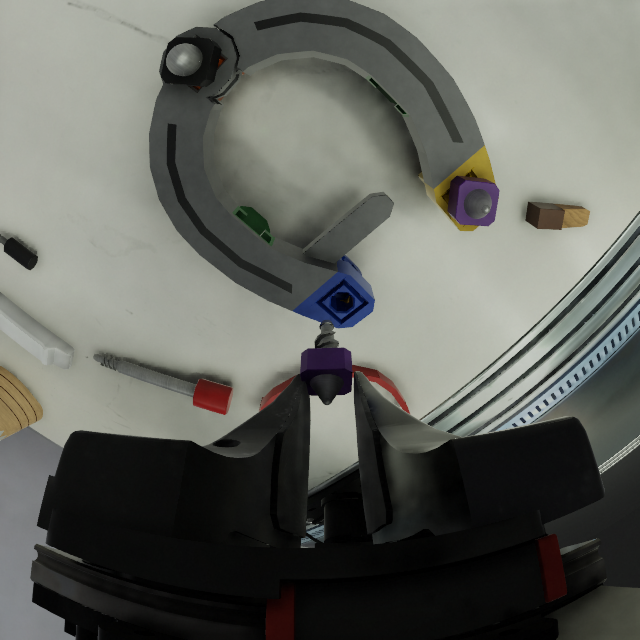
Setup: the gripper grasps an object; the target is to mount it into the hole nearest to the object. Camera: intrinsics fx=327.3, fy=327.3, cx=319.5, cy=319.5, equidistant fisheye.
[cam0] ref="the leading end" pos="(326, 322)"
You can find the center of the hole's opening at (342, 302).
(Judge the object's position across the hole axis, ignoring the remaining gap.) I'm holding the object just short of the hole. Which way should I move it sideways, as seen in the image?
Right.

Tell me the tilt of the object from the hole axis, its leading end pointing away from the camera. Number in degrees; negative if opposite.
-12
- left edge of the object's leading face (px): (320, 323)
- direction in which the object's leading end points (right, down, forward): [0.01, -0.73, 0.68]
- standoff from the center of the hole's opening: 18 mm
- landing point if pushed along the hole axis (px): (326, 302)
